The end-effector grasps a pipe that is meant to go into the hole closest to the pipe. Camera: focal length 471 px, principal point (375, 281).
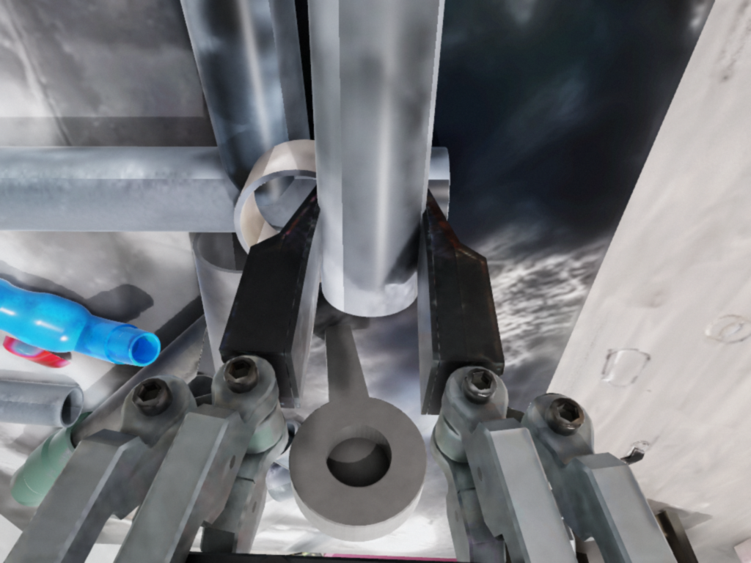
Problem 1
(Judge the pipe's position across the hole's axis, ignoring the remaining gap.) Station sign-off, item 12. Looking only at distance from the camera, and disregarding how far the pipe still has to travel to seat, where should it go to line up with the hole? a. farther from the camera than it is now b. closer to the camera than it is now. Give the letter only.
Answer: a
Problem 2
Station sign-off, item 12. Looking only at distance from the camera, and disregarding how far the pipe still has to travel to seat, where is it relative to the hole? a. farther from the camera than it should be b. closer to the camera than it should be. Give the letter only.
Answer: b
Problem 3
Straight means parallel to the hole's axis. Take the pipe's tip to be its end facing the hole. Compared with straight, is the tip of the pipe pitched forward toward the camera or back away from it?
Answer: The tip is pitched forward toward the camera.
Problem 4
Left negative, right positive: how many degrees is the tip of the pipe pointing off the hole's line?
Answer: 2°
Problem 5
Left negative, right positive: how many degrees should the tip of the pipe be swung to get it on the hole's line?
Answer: -2°
